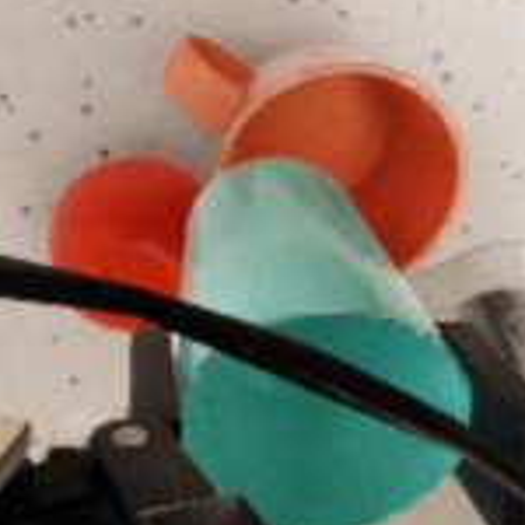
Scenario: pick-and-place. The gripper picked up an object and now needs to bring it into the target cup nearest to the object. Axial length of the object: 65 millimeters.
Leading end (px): (269, 230)
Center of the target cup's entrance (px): (338, 188)
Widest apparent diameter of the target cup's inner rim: 242 px
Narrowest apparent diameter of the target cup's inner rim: 211 px
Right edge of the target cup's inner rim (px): (457, 152)
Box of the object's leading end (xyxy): [186, 155, 354, 299]
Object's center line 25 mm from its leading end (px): (285, 294)
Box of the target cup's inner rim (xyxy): [220, 73, 458, 291]
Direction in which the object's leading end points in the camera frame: [-0.02, -0.53, 0.85]
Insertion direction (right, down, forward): [0.01, -0.47, 0.88]
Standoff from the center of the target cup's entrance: 11.1 mm
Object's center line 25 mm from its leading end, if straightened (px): (282, 287)
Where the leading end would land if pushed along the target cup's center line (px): (265, 209)

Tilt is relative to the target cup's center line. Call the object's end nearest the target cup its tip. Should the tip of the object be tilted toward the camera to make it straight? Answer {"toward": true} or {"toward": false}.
{"toward": false}
